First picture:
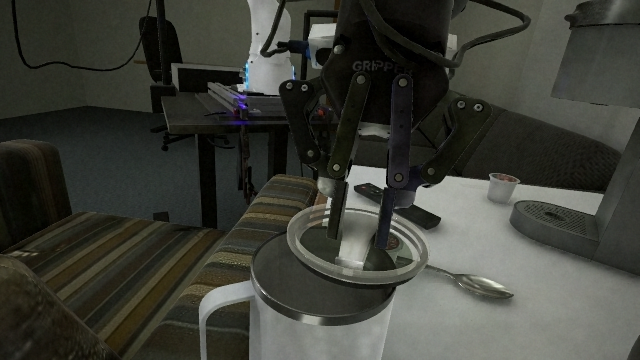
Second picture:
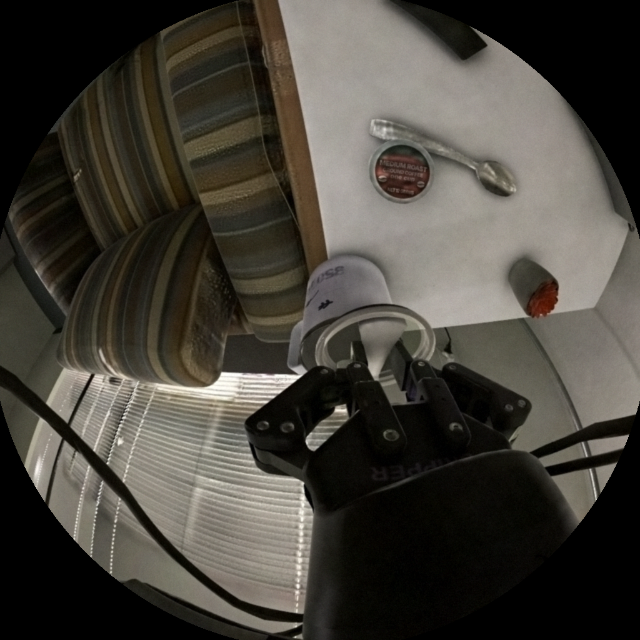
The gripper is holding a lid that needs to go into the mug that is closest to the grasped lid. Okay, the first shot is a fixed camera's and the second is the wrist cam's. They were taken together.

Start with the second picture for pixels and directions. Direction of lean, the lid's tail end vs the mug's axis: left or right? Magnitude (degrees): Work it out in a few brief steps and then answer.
Leading end at [374, 346]
10 mm back along its center line: [376, 356]
If it were straight, that would be at [376, 356]
The difference has a component of 0.1 px right
At about 1.35 px/mm, that's 0.1 / 1.35 = 0.1 mm
Its tail end leans asin(0.1 / 10) = 1° that way, so its leading end points left
Answer: Right, 1°

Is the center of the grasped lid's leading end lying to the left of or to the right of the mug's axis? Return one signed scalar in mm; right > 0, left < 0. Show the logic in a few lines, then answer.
Leading end at [374, 346], mug at [352, 358]
Gap along the axis ≈ 2.6 mm
Pushed straight in, it lands at [374, 343]
Its miss has a component of 23.8 px right
Scale that way ≈ 1.25 px/mm
Offset = 23.8 / 1.25 = 19.0 mm
Answer: 19.0

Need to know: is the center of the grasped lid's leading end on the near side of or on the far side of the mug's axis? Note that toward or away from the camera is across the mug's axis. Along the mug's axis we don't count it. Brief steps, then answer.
The second picture: leading end at [374, 346], mug at [352, 358]
The first picture: leading end at [355, 246], mug at [324, 261]
Let g be the gap along the axis, d the offset away from the second picture's camera, and s the offset to the right in the second picture
s ≈ 19.1 mm
In the second picture it looks -8.0 mm out along the axis: 0.81 g + 0.59 d - 0.04 s = -8.0
In the first picture it looks 11.6 mm out along the axis: 0.82 g - 0.58 d + 0.01 s = 11.6
Solving: g = 2.7 mm, d = -15.9 mm
Answer: Near side

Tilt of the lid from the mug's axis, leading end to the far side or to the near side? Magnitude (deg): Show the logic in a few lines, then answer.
Leading end at [374, 346]
10 mm back along its center line: [376, 356]
If it were straight, that would be at [376, 356]
The difference has a component of 0.1 px to the near side
At about 0.79 px/mm, that's 0.1 / 0.79 = 0.1 mm
Its tail end leans asin(0.1 / 10) = 1° that way, so its leading end points to the far side
Answer: Far side, 1°
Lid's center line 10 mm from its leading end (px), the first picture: [357, 233]
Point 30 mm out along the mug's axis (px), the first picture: [329, 217]
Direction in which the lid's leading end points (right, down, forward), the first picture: [-0.09, 0.93, 0.34]
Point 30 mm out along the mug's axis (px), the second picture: [353, 390]
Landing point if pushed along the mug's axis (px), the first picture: [354, 250]

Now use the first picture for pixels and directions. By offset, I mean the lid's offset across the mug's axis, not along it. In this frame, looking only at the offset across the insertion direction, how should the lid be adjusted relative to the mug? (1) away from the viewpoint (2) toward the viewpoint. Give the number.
2

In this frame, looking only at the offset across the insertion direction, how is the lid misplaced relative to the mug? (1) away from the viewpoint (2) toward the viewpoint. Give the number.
1

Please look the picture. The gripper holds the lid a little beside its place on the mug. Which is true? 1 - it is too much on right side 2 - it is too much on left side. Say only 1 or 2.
1
